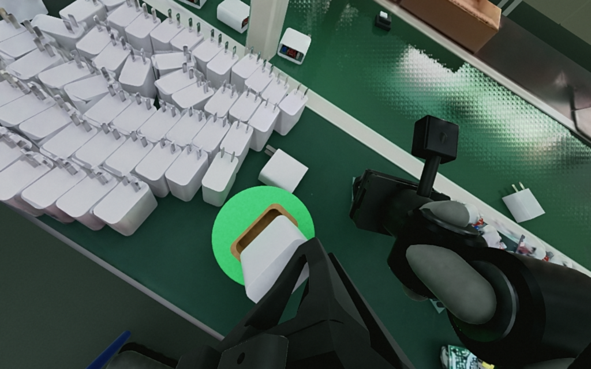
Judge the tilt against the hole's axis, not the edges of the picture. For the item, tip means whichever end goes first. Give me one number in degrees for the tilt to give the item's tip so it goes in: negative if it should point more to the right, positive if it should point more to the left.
-7.0°
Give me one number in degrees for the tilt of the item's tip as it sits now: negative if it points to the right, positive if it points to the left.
+7.0°
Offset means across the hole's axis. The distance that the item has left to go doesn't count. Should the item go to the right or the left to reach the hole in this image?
The left
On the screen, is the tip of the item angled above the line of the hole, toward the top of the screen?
Yes
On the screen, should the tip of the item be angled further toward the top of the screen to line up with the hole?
No
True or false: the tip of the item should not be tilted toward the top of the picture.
True
